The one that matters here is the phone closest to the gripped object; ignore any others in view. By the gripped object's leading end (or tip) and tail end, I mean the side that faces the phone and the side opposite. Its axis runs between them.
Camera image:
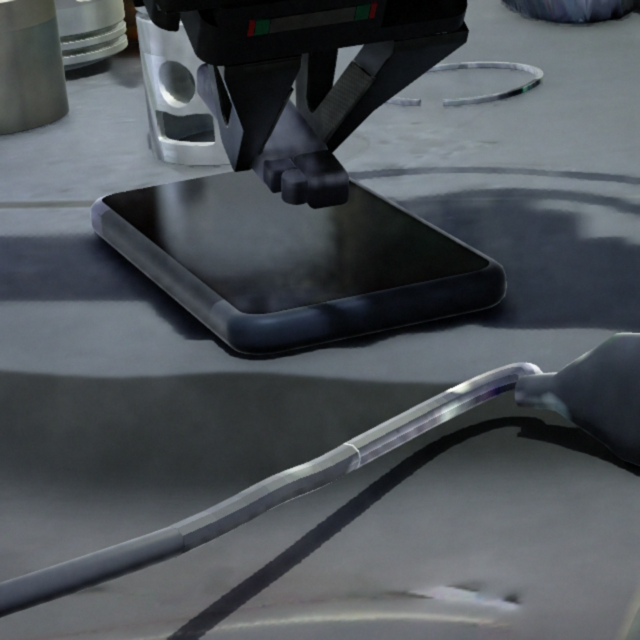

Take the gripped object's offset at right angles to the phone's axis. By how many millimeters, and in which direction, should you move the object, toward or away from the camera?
6.2 mm toward the camera

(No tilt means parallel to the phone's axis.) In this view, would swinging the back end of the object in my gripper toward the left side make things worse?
No

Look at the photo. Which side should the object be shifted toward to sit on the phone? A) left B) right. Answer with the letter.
B

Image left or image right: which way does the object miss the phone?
Image left

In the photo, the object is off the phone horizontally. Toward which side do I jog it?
The right side

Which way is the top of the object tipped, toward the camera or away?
toward

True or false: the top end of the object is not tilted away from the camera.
True

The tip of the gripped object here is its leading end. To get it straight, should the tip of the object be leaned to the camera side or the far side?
Lean it 14.1° to the camera side.
